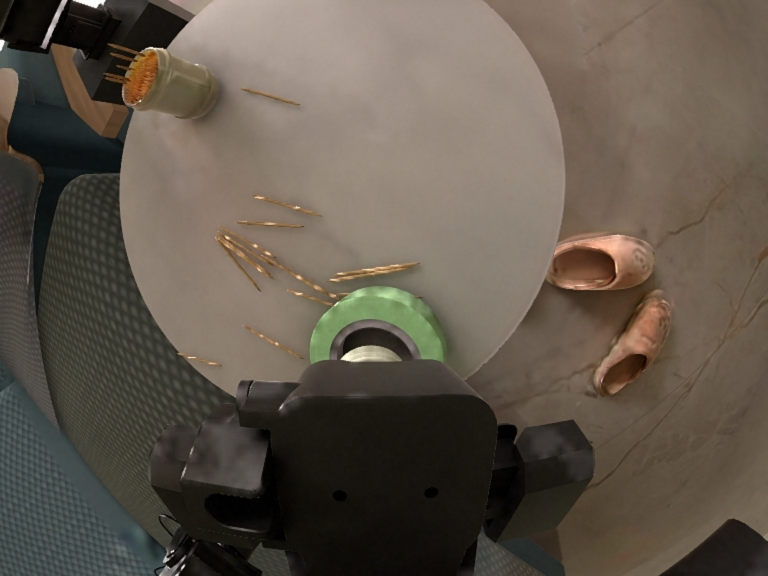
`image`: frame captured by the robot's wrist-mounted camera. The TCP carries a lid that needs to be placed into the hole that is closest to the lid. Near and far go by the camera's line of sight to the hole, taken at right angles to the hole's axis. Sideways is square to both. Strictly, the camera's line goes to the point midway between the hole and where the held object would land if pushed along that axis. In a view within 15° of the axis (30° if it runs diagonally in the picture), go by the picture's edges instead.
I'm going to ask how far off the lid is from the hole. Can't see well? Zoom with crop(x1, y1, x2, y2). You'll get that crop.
crop(310, 290, 470, 450)
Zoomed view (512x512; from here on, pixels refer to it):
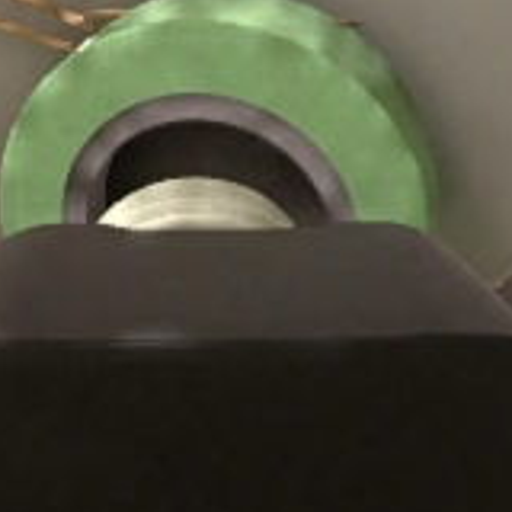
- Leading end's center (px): (194, 283)
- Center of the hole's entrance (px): (206, 237)
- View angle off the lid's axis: 30.0°
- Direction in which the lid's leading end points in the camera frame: [-0.06, -0.25, 0.97]
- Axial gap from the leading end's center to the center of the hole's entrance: 10.2 mm
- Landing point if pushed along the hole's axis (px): (206, 259)
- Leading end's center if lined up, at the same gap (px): (194, 260)

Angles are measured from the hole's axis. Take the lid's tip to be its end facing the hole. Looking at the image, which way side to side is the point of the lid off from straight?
Left

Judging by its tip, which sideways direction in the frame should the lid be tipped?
Right

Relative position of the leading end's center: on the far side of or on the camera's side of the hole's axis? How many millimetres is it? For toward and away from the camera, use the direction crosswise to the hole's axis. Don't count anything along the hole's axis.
Far side, 4.8 mm
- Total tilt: 15.5°
